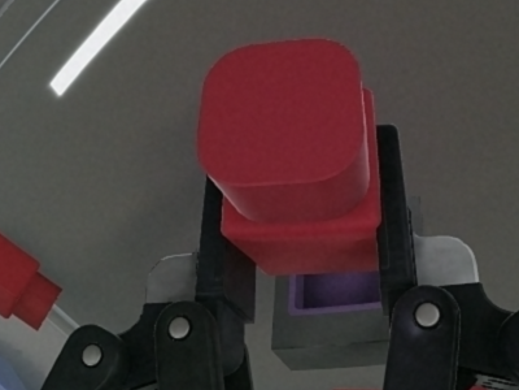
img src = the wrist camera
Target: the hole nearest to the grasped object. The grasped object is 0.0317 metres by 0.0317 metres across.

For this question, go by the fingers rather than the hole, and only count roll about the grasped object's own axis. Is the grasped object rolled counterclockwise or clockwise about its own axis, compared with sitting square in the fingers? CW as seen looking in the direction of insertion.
clockwise
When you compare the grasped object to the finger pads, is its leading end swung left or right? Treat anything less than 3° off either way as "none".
none
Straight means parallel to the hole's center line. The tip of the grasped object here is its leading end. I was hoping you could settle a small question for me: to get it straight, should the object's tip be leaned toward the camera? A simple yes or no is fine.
Yes
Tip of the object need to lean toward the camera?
Yes
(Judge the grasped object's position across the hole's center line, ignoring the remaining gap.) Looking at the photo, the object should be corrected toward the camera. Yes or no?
No
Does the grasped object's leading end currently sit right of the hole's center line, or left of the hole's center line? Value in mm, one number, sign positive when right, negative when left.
0.0
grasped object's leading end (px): (322, 216)
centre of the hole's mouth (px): (340, 263)
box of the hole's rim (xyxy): [294, 219, 390, 309]
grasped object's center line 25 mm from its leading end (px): (308, 181)
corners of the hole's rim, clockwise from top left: (297, 229), (383, 219), (390, 300), (294, 309)
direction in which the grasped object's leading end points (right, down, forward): [0.16, 0.43, 0.89]
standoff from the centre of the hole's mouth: 45.9 mm
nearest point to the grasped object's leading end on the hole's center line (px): (310, 187)
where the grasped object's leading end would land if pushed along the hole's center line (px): (351, 288)
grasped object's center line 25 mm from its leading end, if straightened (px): (298, 156)
